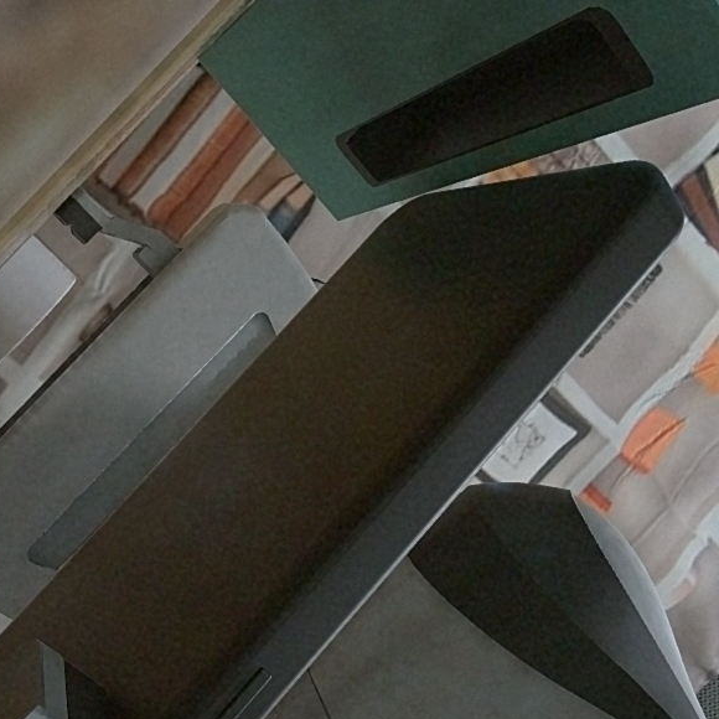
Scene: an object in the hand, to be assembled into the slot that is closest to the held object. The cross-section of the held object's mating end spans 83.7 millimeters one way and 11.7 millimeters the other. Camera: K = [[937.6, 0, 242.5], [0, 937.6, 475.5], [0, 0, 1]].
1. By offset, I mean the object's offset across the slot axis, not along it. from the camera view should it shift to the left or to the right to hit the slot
to the left

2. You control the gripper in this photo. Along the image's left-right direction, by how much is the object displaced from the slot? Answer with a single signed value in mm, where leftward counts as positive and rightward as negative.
-22 mm

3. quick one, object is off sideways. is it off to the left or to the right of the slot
to the right

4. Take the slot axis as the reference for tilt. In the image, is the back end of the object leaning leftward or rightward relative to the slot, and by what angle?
Leftward, 2°

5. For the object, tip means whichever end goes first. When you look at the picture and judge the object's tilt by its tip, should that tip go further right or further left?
The tip should go further left.

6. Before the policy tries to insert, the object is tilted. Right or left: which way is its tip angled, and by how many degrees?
Right, 2 degrees

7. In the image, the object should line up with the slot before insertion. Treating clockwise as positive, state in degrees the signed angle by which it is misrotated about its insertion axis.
+4°

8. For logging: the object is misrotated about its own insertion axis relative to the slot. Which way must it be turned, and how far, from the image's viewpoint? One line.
counterclockwise 4 degrees

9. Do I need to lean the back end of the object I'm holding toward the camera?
Yes.
